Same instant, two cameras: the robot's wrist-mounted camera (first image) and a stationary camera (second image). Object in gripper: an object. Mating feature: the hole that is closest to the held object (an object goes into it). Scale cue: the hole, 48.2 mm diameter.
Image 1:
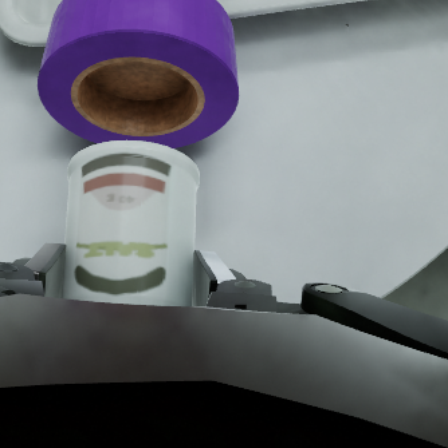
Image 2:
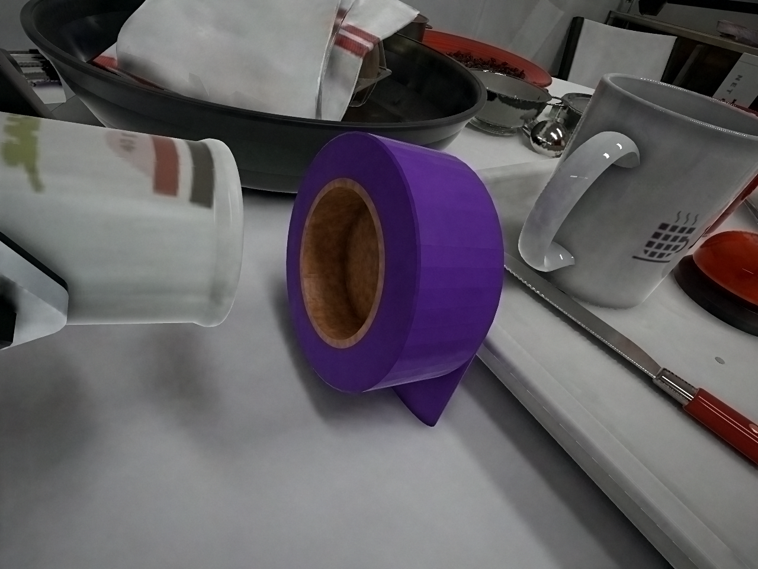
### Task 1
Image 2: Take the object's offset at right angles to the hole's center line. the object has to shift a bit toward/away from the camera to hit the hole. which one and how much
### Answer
away, 7.6 mm
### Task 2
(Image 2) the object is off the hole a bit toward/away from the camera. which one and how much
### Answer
toward, 7.6 mm
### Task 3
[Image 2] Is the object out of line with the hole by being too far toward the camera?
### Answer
Yes
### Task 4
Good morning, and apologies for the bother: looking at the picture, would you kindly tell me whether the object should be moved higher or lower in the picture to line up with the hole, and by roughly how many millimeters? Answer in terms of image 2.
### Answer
Lower, by 6.7 mm
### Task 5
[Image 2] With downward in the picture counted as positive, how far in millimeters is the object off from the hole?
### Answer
-6.7 mm
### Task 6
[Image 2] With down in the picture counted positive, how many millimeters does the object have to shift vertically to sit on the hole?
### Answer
6.7 mm
